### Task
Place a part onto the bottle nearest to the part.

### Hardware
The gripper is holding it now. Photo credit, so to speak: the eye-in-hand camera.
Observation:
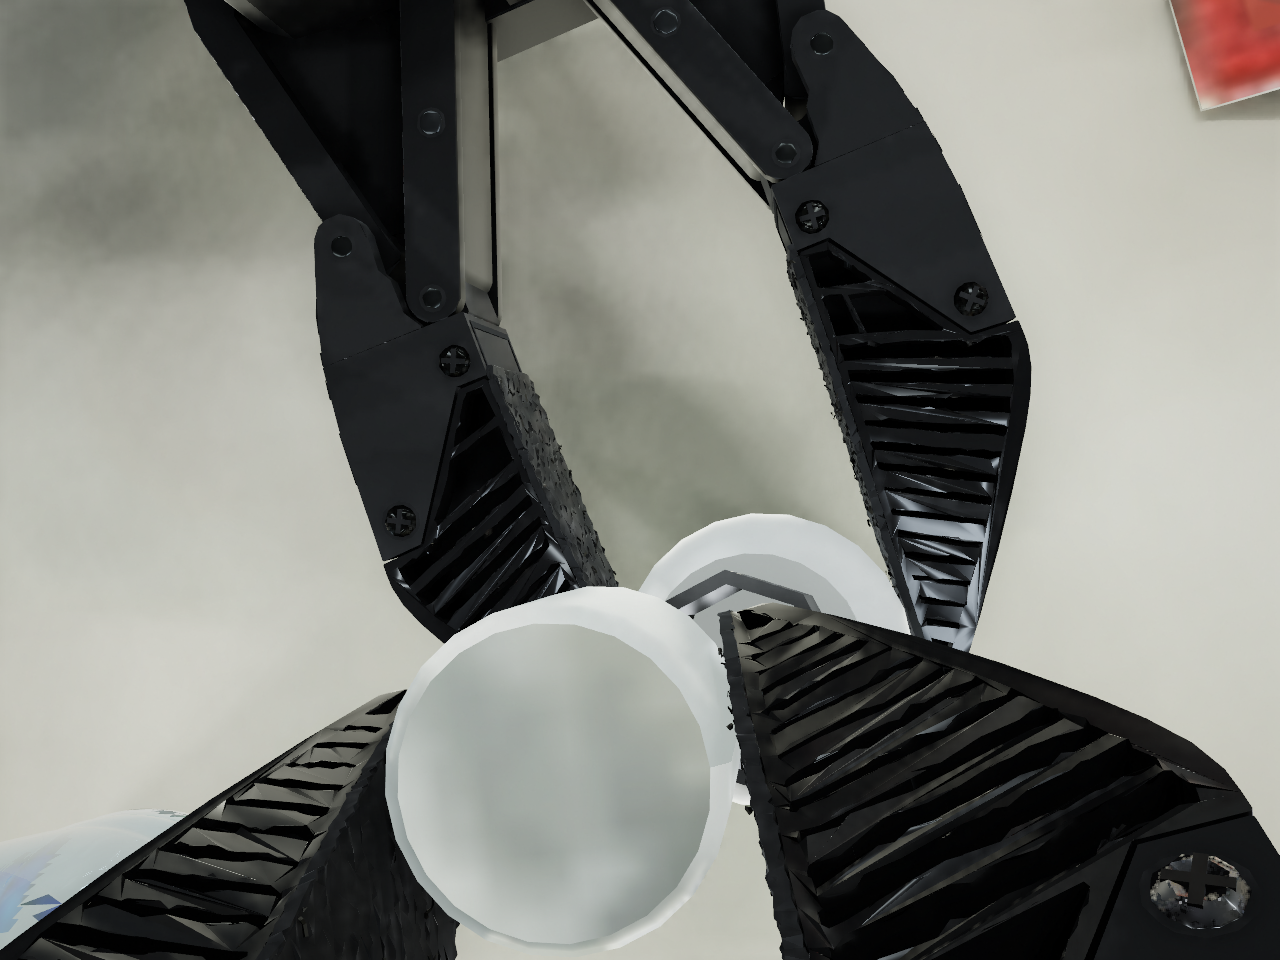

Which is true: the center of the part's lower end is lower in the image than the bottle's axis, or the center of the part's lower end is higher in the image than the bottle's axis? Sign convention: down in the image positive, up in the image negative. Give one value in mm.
4.4

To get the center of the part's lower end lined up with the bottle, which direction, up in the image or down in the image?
Up

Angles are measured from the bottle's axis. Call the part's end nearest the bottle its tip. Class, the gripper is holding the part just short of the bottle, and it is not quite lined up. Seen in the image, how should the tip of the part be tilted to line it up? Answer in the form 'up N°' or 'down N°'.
down 4°

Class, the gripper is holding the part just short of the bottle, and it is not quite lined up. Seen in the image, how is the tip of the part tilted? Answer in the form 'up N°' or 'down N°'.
up 4°

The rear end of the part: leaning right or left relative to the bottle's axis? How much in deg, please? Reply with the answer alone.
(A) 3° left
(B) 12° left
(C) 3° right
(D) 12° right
C

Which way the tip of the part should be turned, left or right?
It should be turned to the right.
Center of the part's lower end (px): (603, 726)
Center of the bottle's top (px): (734, 676)
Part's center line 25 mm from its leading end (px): (555, 779)
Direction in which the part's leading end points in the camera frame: [0.12, 0.04, 0.99]
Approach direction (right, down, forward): [0.18, 0.10, 0.98]
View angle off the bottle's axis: 7°

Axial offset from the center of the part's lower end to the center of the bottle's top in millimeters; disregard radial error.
Can't tell exactly when looking along the axis: roughly 3 to 17 mm. A side view would help.
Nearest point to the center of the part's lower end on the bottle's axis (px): (724, 681)
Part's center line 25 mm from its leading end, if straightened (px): (536, 757)
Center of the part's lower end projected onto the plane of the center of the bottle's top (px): (620, 717)
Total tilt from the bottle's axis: 5°
